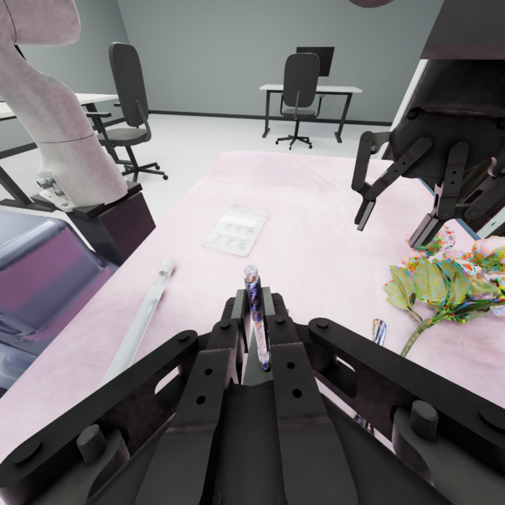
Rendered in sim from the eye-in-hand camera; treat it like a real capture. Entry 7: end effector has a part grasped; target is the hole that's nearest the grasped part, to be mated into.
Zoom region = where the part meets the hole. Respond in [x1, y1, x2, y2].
[210, 330, 310, 430]
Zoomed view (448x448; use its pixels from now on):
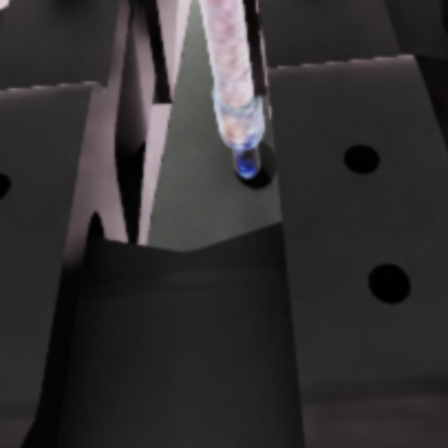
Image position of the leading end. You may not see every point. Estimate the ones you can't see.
(247, 166)
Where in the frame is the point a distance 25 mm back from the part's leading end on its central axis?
(240, 116)
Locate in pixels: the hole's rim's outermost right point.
(276, 170)
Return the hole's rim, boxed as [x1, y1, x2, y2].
[233, 139, 277, 189]
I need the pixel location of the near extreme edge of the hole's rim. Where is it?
(250, 188)
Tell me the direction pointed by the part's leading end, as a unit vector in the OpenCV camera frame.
[0.11, 0.80, 0.59]
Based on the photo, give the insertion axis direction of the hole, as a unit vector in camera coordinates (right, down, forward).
[-0.01, 0.72, 0.70]
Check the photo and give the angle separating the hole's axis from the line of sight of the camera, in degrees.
15.5 degrees
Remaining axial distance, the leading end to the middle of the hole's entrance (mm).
7.3 mm
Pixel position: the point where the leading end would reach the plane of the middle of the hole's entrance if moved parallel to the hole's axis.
(246, 175)
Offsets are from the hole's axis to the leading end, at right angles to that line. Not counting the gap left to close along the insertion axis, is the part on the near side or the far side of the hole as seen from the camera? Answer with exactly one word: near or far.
near
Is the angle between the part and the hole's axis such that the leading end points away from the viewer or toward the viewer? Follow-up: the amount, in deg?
toward, 5.6 degrees
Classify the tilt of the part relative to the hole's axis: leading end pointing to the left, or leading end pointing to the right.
right
